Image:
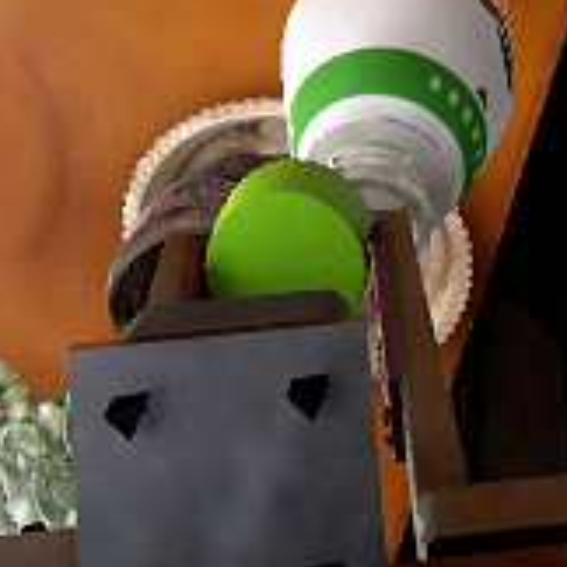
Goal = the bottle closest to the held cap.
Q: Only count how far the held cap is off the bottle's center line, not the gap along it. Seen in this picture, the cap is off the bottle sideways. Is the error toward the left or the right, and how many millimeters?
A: Toward the left, 14.1 mm
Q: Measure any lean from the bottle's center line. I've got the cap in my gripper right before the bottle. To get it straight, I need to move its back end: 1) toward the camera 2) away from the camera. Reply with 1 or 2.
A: 2
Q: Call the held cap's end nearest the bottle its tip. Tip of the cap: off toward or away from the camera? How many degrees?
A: Away, 17°
